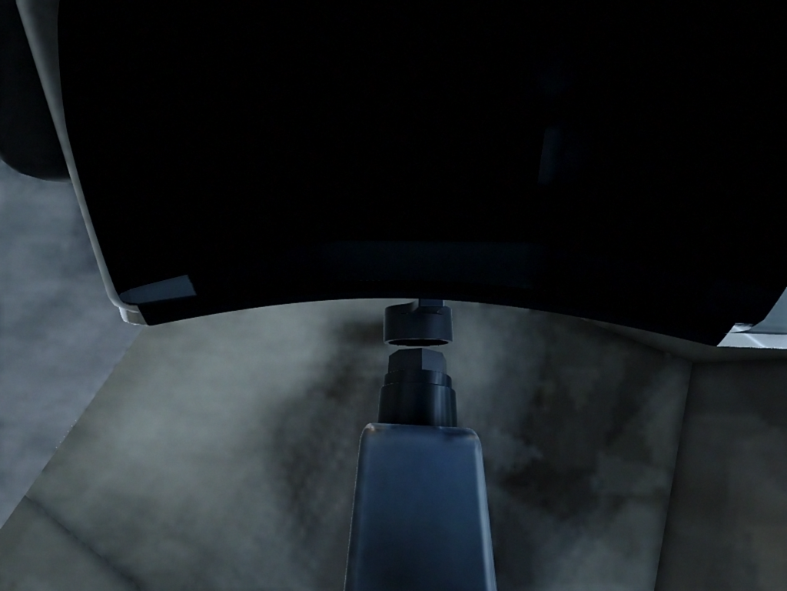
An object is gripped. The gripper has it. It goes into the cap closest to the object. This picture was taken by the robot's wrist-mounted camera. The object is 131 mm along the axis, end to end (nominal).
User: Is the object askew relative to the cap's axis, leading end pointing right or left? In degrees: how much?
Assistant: Right, 1 degree

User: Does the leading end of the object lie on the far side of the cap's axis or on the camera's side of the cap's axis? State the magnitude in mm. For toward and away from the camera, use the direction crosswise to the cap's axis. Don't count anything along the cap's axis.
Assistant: Can't tell exactly from this view: somewhere between 5.0 mm to the camera's side and 11.0 mm to the far side. A closer look or another angle would help.

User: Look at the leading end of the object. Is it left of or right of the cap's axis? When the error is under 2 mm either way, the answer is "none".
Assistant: none

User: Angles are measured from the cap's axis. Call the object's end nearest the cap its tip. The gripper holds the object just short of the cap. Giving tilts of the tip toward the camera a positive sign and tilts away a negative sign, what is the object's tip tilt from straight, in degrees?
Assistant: -15°

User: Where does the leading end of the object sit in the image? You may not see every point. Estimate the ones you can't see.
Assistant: (417,358)

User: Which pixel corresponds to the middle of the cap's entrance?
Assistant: (418,342)

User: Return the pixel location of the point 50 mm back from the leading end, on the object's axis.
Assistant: (416,501)

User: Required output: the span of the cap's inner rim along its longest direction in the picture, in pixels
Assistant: 60 px

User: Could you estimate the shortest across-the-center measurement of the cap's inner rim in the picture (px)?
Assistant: 7 px

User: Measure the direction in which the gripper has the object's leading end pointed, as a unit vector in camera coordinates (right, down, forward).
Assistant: [0.05, -0.85, 0.53]

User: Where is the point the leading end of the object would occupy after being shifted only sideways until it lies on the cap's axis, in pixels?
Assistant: (418,357)

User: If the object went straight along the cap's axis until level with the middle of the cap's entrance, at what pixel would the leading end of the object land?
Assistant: (417,343)

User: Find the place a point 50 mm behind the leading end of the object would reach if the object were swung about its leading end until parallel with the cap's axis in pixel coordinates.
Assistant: (419,491)
